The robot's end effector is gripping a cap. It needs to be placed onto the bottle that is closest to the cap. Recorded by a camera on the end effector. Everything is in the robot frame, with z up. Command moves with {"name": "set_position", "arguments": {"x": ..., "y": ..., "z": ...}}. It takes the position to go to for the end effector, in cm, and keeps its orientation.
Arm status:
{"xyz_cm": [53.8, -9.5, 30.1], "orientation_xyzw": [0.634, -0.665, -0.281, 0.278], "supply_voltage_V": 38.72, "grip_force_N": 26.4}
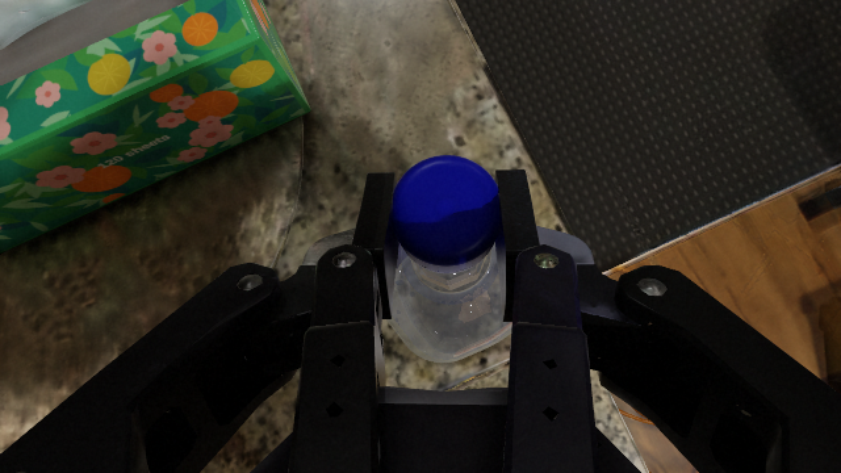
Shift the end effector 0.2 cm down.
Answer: {"name": "set_position", "arguments": {"x": 53.8, "y": -9.5, "z": 29.9}}
